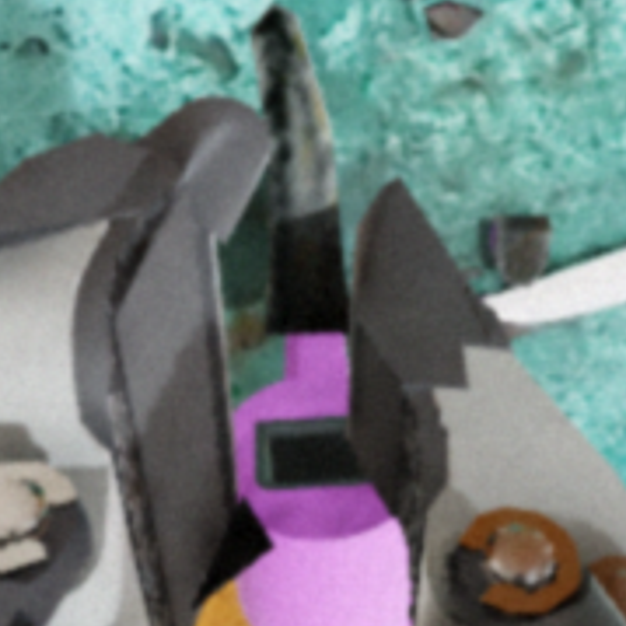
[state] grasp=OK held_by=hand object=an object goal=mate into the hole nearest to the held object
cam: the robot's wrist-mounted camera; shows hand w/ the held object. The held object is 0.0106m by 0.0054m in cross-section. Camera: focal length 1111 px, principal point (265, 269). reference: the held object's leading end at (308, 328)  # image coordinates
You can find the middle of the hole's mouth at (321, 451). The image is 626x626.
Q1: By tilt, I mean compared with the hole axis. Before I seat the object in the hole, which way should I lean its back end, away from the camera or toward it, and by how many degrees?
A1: Toward the camera, by 11 degrees.
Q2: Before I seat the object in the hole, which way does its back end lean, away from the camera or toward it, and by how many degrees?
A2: Away from the camera, by 11 degrees.
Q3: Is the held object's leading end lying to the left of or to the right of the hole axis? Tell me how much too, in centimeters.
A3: 0.04 cm left
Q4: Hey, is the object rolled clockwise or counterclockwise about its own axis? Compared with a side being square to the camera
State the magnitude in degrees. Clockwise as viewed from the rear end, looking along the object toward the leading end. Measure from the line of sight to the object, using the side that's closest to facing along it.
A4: 1 deg clockwise
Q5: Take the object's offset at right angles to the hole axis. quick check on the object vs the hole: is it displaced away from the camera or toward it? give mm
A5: toward the camera, 3.5 mm
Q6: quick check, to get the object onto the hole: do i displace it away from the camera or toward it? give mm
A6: away from the camera, 3.5 mm
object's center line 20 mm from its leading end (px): (295, 179)
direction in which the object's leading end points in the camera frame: [0.09, 0.86, 0.50]
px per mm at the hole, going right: 7.2
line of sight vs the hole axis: 39 deg
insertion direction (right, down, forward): [0.09, 0.75, 0.66]
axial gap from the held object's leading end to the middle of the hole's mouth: 2.74 cm
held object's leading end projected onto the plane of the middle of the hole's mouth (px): (320, 471)
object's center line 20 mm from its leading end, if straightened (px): (297, 197)
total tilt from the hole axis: 11 deg
